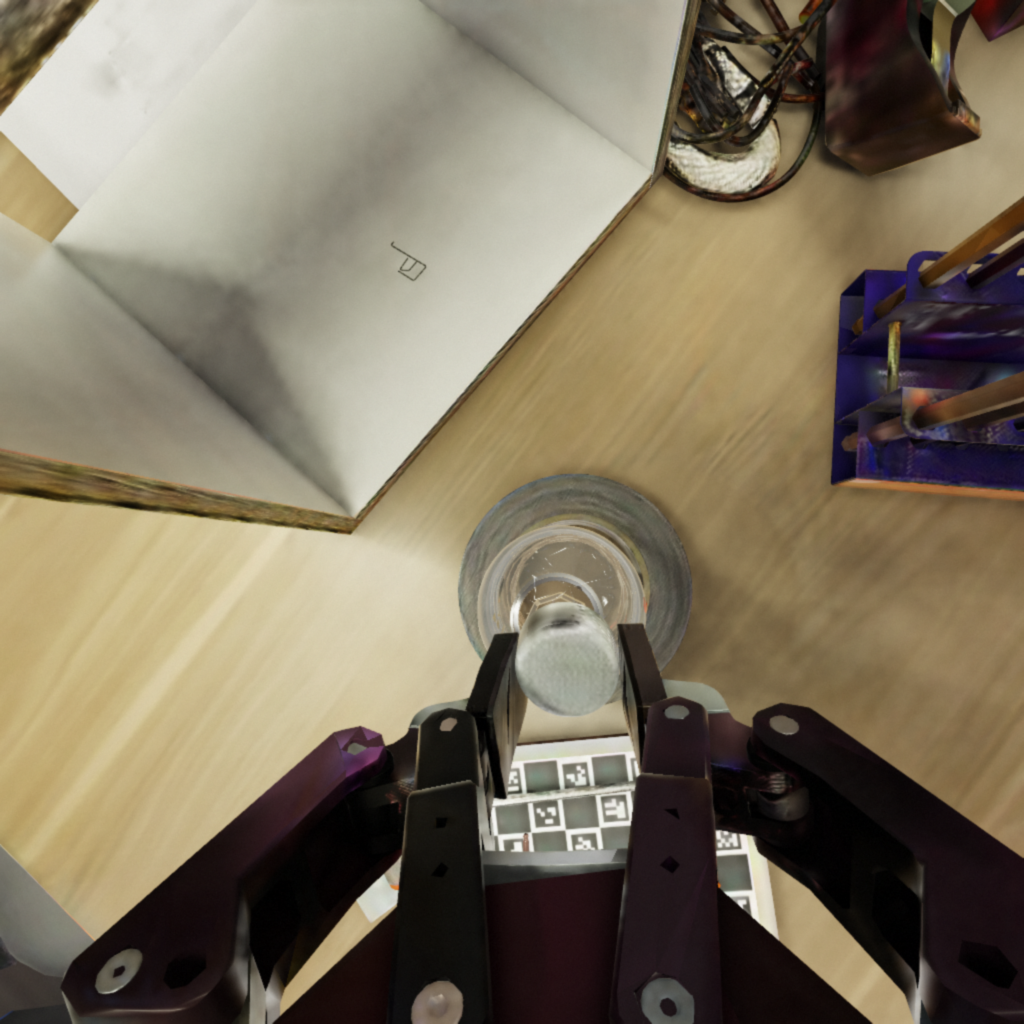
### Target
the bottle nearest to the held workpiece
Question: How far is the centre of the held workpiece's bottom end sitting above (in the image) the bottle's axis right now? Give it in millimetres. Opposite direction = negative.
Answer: -2.5
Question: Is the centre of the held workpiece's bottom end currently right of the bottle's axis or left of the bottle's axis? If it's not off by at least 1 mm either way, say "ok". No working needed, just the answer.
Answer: right
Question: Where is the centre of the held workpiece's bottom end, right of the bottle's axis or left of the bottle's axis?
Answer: right
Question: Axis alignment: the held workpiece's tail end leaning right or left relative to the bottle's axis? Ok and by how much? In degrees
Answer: 1 degree left
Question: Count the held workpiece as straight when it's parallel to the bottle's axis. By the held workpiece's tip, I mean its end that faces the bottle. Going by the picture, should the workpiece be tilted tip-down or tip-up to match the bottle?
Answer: tip-down
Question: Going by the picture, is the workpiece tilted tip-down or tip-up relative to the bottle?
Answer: tip-up
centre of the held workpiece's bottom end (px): (567,648)
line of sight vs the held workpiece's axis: 28 degrees
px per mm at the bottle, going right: 3.3
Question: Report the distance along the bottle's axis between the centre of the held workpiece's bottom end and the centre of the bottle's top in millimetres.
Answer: Hard to tell when looking along the axis: about 18 to 38 mm. A look from the side would settle it.
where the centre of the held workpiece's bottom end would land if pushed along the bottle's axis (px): (568,637)
